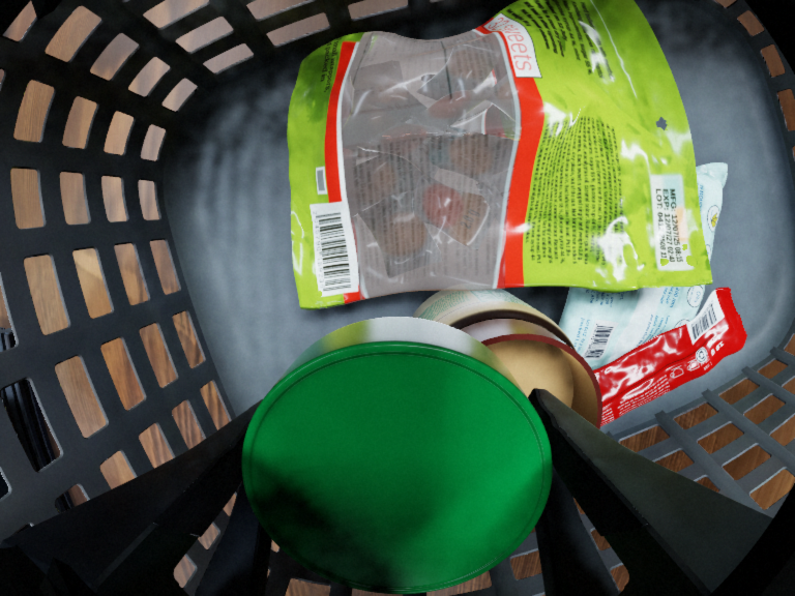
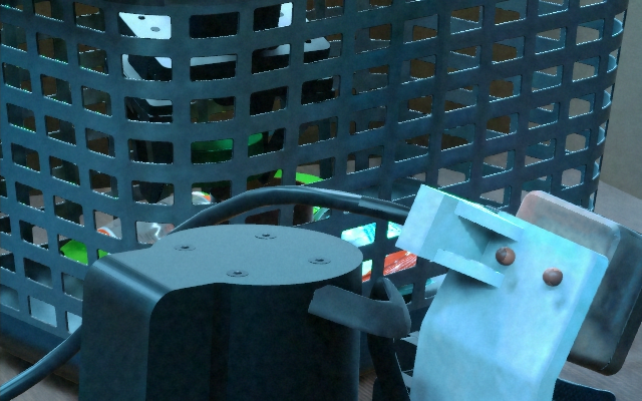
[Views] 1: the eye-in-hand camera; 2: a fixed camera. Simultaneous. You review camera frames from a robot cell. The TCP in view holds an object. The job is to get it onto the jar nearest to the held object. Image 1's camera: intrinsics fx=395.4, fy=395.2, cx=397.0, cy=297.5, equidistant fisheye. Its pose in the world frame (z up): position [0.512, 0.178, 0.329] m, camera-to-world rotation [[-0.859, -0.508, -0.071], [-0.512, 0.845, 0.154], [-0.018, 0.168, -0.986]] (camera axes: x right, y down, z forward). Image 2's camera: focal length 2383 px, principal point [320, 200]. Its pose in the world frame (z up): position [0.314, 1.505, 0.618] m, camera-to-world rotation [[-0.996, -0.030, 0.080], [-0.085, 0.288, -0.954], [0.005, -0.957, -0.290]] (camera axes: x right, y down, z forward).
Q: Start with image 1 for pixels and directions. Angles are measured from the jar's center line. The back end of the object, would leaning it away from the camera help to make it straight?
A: Yes
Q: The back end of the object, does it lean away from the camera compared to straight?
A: No
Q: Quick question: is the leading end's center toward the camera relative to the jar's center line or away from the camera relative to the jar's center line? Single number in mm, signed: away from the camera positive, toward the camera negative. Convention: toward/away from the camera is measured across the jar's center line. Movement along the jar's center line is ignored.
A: -13
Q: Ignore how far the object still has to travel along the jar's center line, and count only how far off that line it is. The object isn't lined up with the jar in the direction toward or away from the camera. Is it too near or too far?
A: Too near
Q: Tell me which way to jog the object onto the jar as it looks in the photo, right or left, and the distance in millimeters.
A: Right, 30 millimeters
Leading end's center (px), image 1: [398, 446]
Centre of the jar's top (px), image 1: [511, 431]
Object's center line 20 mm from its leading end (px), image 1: [395, 493]
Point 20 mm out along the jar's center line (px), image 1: [530, 469]
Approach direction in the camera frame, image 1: [0.02, -0.17, 0.99]
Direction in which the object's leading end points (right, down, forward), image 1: [0.03, -0.14, 0.99]
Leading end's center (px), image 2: [206, 172]
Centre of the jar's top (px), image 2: [261, 190]
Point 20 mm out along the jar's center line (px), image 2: [261, 157]
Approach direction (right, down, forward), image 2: [-0.01, 0.96, 0.29]
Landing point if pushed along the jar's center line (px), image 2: [206, 195]
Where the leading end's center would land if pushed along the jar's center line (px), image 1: [398, 421]
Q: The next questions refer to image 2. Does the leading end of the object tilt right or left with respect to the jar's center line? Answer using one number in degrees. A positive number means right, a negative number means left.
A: 1
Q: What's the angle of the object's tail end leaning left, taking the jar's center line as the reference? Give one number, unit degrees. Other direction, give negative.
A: 1
